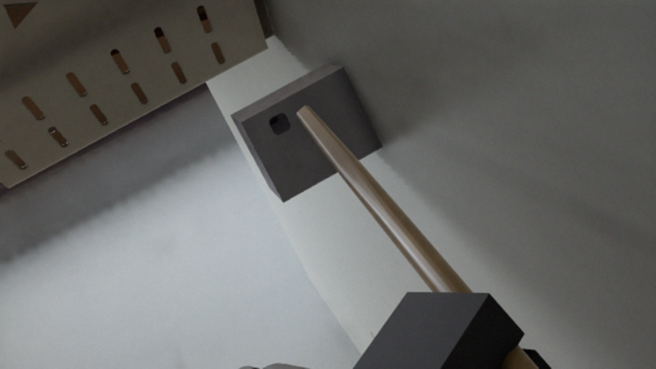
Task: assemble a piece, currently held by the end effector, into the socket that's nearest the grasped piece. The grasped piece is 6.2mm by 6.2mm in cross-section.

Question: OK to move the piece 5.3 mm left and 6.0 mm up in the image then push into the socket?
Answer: No. That move goes the wrong way. Tilt the piece's rear end 4.8° right and 3.9° up in the image, pivoting on its leading end. Roll it 16.5° clockwise, as seen from its rear end. Shift the piece 5.3 mm left and 6.0 mm down in the image. Then guide it straight in.

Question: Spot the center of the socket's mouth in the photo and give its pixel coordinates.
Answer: (279, 124)

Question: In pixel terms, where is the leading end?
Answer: (305, 114)

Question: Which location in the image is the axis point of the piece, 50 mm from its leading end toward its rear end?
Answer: (326, 139)

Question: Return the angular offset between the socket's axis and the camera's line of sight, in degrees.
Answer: 12.0°

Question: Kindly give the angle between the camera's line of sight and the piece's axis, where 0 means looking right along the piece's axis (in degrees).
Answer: 11.8°

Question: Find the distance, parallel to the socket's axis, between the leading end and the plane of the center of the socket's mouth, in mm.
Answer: Hard to tell when looking along the axis: probably 14 to 48 mm. A side view would help.

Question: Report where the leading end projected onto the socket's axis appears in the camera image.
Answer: (292, 130)

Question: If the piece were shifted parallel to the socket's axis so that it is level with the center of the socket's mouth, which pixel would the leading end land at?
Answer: (292, 109)

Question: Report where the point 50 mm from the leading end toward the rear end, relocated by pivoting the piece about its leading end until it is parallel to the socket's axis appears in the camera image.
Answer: (339, 128)

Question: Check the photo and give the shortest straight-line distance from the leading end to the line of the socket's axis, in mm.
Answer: 8.0 mm
